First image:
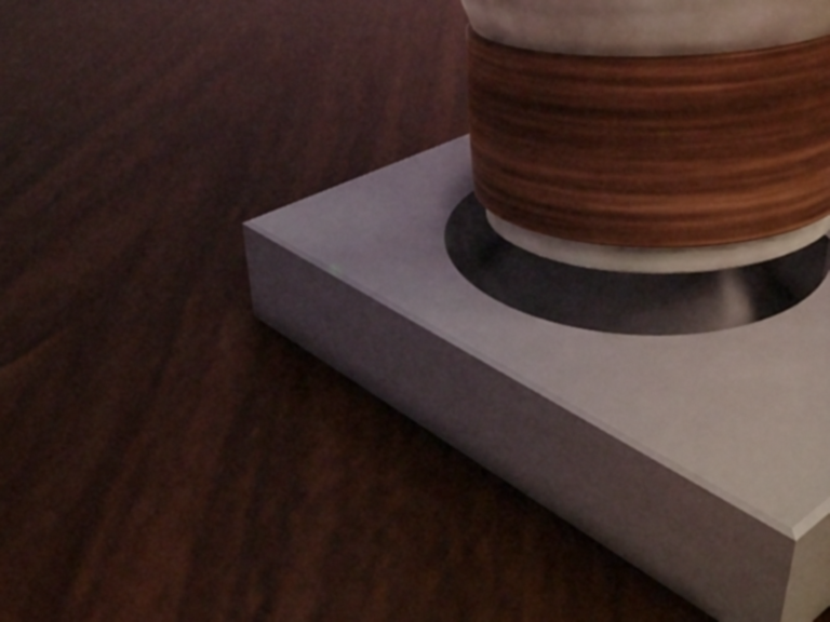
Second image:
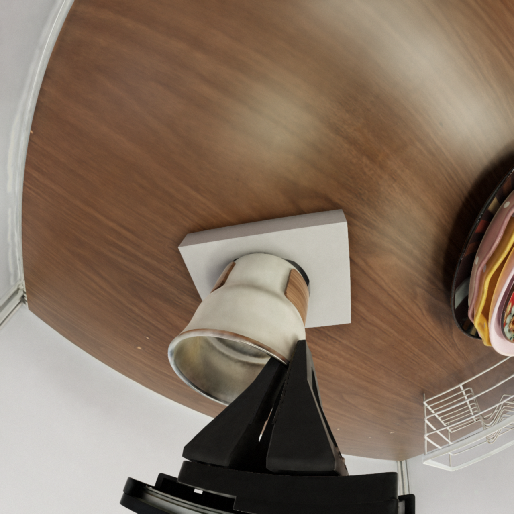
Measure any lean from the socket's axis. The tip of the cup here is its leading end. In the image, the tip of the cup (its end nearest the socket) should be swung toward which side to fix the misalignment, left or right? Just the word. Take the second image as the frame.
left

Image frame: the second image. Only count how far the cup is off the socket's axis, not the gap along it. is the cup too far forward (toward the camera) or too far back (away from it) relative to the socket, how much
too far forward, 4.8 mm

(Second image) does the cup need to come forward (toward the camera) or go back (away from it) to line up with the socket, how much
back, 4.8 mm
